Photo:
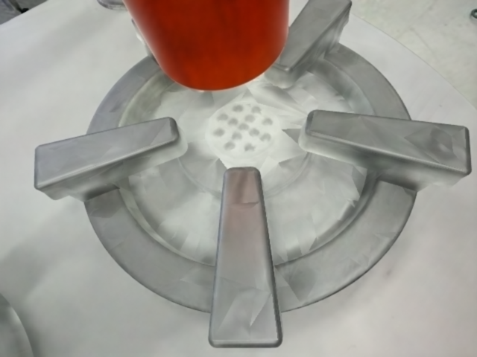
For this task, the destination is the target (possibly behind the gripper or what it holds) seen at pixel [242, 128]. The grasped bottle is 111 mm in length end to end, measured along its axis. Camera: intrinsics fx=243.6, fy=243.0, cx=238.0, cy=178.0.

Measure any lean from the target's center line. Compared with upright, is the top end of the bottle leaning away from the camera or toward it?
toward
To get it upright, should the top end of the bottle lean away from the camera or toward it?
away
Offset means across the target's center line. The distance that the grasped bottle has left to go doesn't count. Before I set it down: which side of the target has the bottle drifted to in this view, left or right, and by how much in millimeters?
Left, 3.5 millimeters
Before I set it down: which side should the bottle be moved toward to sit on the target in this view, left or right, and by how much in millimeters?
Right, 3.5 millimeters
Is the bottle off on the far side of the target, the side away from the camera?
Yes
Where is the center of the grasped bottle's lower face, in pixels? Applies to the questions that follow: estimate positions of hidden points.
(220, 38)
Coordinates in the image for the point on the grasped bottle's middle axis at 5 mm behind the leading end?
(216, 21)
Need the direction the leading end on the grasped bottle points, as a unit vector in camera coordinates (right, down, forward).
[0.14, 0.32, 0.94]
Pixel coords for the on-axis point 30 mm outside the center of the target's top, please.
(236, 65)
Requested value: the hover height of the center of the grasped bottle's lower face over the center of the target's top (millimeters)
35.7 mm
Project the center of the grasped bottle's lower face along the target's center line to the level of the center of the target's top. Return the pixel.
(232, 120)
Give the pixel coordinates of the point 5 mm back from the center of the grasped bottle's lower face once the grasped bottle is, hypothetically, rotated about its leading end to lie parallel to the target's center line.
(217, 19)
